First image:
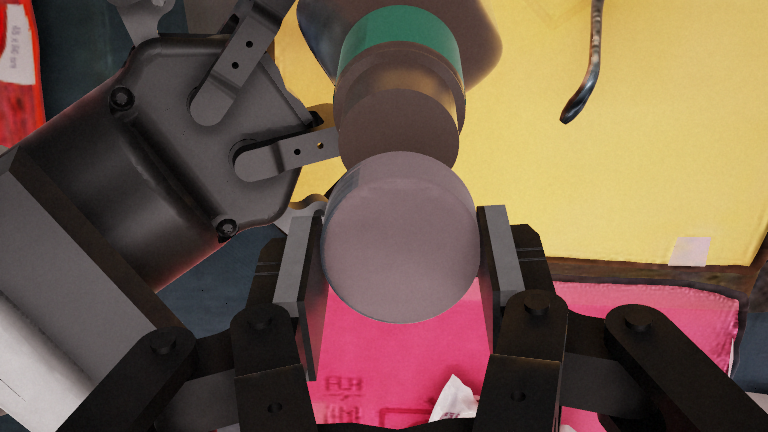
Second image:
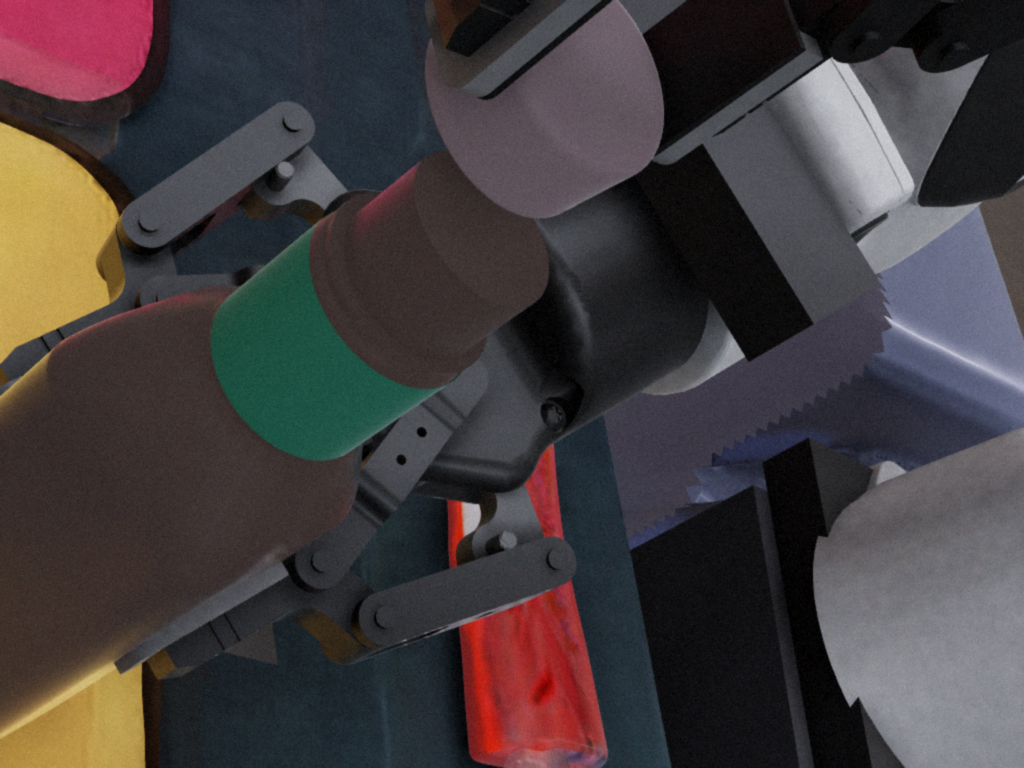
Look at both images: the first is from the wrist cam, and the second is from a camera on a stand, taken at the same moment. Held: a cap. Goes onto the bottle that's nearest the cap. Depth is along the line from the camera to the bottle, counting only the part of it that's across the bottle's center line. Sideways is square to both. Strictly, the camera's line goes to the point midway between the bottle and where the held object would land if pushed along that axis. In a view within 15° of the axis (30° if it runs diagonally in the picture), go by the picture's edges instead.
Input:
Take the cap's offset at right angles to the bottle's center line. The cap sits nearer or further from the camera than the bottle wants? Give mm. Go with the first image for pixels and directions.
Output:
Further, 17.0 mm.

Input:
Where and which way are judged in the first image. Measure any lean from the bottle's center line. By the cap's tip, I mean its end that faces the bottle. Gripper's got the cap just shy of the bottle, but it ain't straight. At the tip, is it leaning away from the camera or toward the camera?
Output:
Away

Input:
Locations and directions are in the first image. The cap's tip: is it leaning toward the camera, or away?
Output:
away

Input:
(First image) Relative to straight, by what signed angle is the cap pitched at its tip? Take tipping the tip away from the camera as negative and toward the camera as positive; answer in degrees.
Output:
-10°
